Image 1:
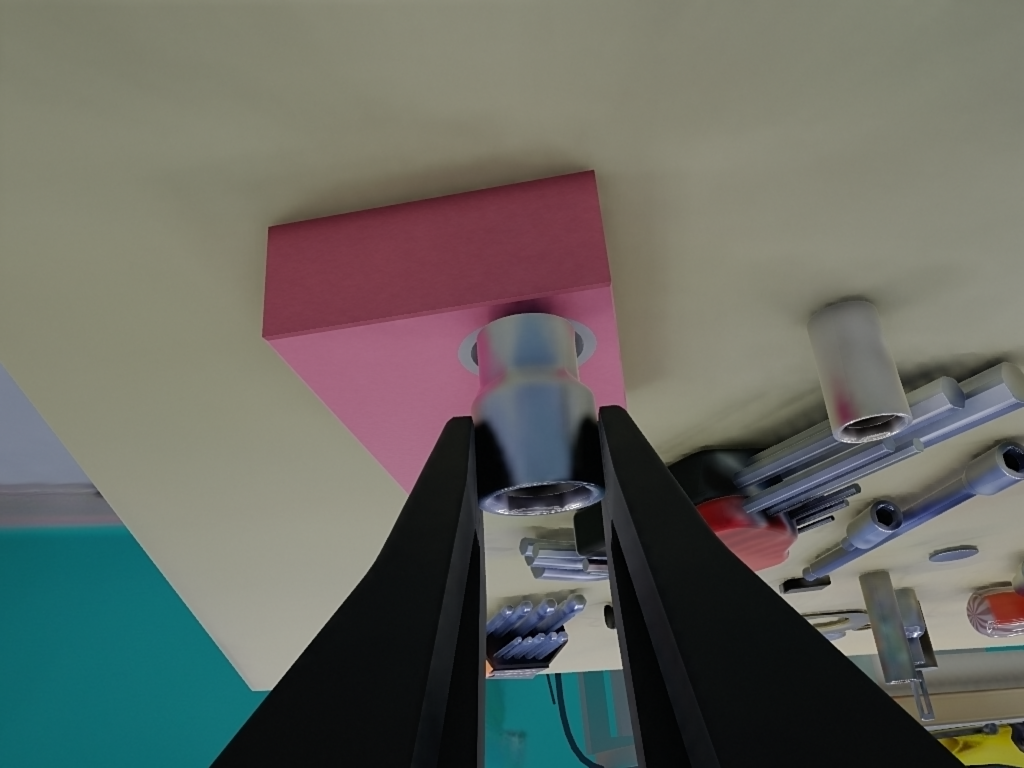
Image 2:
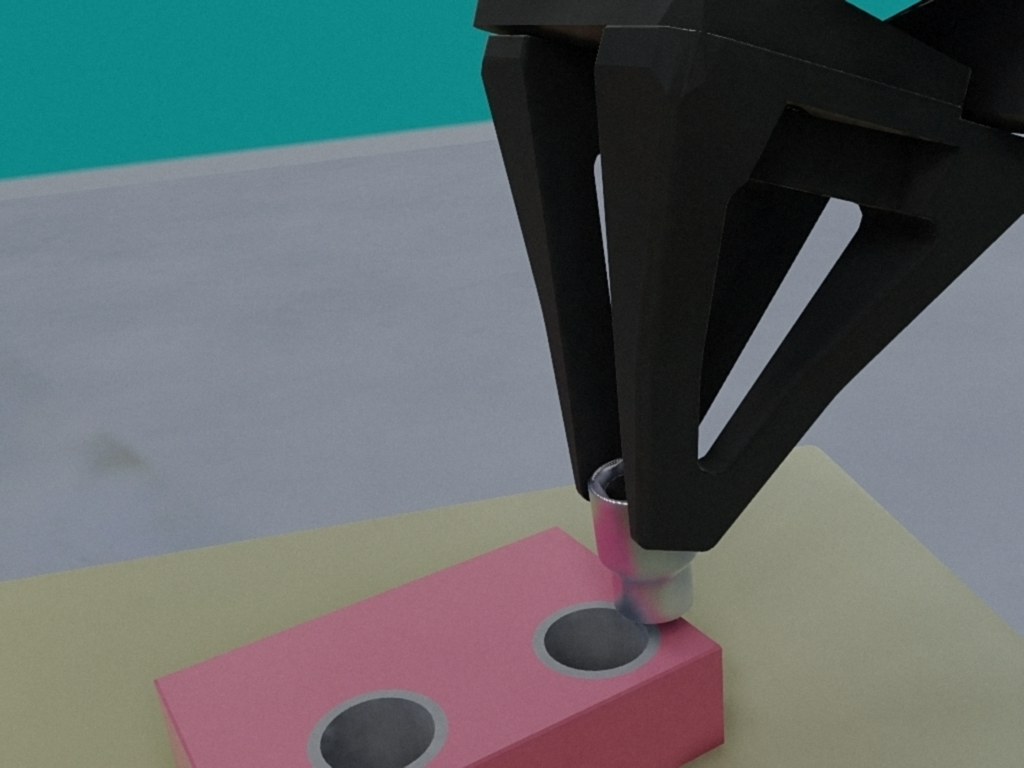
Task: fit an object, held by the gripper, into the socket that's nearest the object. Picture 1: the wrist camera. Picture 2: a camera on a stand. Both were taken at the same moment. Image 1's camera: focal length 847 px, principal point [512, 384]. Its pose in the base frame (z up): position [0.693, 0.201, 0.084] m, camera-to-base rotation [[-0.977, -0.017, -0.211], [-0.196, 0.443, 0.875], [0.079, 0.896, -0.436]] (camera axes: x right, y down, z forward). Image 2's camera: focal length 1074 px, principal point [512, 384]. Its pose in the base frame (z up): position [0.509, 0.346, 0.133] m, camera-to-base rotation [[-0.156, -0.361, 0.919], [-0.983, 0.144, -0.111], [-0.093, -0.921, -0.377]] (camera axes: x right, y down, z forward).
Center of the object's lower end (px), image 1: [525, 334]
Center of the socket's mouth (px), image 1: [527, 350]
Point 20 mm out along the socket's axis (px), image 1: [539, 468]
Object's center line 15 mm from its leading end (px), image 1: [535, 432]
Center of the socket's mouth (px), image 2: [596, 637]
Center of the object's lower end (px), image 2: [654, 599]
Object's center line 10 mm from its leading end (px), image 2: [648, 551]
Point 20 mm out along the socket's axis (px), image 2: [588, 537]
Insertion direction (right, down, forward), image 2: [0.09, 0.92, 0.38]
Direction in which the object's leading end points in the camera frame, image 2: [0.15, 0.90, 0.40]
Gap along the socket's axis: 3.6 mm
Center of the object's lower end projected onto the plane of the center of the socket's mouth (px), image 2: [655, 616]
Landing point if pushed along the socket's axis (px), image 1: [523, 313]
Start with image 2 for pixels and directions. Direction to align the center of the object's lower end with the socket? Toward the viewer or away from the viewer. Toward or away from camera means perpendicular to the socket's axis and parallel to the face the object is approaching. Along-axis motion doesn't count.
Toward
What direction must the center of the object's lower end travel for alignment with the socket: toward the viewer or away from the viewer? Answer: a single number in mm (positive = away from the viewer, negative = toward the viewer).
-5.5
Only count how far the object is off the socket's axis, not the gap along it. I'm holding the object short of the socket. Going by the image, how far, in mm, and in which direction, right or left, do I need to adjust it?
10.5 mm, left
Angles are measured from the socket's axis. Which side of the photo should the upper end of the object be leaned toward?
The right.
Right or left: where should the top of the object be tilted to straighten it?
right
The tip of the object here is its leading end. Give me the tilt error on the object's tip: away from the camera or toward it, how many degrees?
Away from the camera, 2°
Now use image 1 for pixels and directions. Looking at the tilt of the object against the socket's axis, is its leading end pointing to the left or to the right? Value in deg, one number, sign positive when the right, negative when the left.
0
